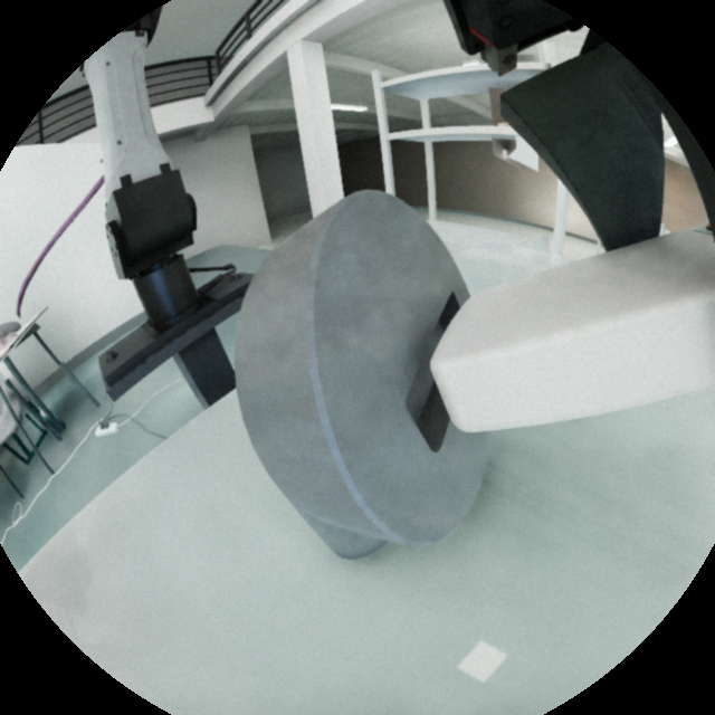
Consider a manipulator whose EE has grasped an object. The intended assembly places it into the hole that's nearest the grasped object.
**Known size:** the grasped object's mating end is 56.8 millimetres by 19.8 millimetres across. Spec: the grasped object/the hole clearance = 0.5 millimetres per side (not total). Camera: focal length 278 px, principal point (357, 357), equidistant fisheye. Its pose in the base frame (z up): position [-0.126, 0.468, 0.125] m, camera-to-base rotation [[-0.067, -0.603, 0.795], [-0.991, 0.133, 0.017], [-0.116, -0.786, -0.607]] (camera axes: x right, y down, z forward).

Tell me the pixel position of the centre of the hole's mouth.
(448, 357)
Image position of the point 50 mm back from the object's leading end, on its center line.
(631, 305)
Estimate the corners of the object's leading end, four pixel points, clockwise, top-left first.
(464, 296), (481, 342), (448, 433), (420, 361)
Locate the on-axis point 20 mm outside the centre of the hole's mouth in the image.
(515, 344)
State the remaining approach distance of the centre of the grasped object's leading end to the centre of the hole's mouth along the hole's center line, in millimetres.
4.3 mm
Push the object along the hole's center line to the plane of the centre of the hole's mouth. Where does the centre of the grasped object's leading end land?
(446, 351)
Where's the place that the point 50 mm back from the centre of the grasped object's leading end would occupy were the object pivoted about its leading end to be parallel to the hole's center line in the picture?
(632, 310)
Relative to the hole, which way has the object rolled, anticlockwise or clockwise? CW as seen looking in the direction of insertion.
Clockwise
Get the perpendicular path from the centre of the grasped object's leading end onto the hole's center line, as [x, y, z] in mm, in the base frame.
[-0.8, -0.4, -1.6]
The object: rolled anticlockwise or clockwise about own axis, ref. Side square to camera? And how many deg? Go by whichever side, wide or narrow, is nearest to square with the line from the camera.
Anticlockwise, 21 degrees
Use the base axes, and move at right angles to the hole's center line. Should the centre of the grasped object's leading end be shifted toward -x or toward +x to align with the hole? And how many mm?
-x, 0.8 mm
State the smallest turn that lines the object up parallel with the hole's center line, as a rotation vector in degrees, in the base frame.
[1, -1, -1]
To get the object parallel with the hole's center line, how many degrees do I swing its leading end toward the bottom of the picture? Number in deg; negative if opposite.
-1
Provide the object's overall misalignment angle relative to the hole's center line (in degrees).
1 degree
